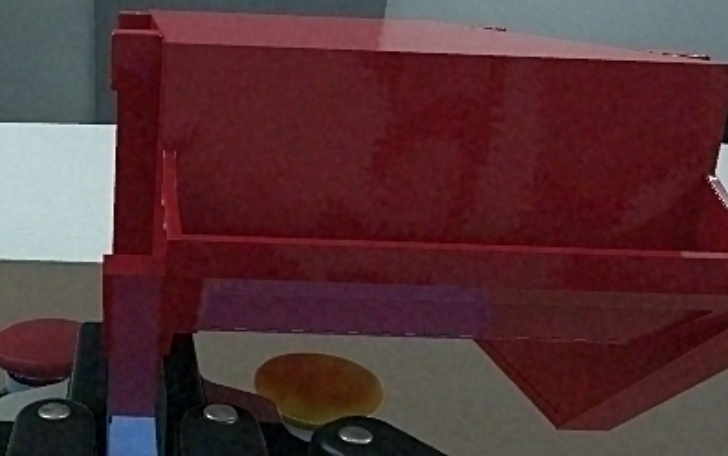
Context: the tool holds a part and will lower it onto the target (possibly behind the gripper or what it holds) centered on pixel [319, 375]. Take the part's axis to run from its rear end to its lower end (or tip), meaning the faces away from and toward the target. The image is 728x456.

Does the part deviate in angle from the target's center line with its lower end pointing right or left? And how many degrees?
1 degree left
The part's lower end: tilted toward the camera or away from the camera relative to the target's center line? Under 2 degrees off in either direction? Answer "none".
none
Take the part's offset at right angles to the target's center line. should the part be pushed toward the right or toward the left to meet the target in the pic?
toward the right
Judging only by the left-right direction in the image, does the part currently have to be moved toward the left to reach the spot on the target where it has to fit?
No
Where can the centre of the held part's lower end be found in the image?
[296, 303]
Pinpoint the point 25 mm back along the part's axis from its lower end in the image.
[308, 221]
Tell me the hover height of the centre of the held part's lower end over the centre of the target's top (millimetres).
22.5
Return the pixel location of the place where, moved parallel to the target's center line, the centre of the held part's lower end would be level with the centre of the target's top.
[287, 370]
